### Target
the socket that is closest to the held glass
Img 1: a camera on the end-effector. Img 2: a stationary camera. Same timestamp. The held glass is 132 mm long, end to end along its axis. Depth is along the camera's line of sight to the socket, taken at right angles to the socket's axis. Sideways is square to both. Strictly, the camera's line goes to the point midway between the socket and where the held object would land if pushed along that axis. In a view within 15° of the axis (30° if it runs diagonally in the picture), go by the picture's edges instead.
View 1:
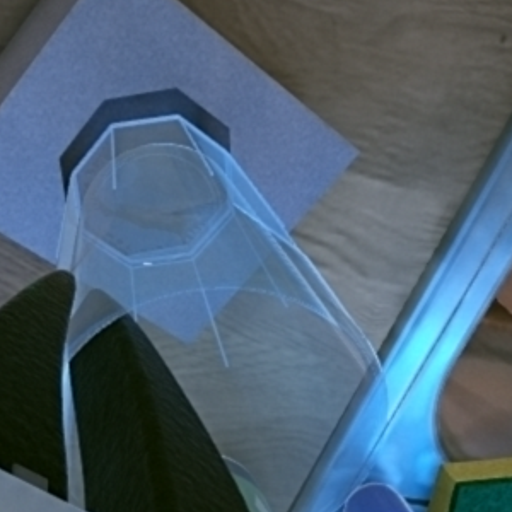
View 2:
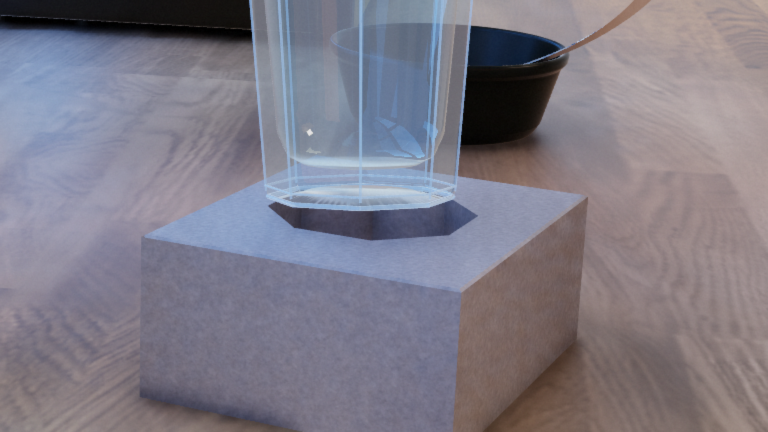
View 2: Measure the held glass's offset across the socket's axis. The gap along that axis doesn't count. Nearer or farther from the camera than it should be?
nearer

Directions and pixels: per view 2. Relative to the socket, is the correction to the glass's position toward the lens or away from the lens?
Away from the lens
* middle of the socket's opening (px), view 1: (148, 175)
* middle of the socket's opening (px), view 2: (372, 210)
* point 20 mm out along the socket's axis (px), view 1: (161, 197)
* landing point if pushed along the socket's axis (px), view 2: (360, 211)
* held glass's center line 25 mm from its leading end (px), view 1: (160, 221)
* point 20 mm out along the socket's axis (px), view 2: (375, 151)
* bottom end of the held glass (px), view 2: (360, 199)
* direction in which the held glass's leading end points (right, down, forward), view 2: [-0.01, 0.99, 0.14]
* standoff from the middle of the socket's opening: 4 mm
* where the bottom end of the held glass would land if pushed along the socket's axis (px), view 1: (150, 186)

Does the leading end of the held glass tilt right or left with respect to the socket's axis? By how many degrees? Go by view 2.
2 degrees right

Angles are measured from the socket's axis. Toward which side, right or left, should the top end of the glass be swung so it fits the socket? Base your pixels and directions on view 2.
right

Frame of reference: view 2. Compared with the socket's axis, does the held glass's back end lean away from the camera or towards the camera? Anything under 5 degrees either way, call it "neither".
away

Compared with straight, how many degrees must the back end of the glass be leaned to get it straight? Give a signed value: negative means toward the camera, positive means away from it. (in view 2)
-7°
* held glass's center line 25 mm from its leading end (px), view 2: (360, 123)
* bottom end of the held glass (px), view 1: (152, 191)
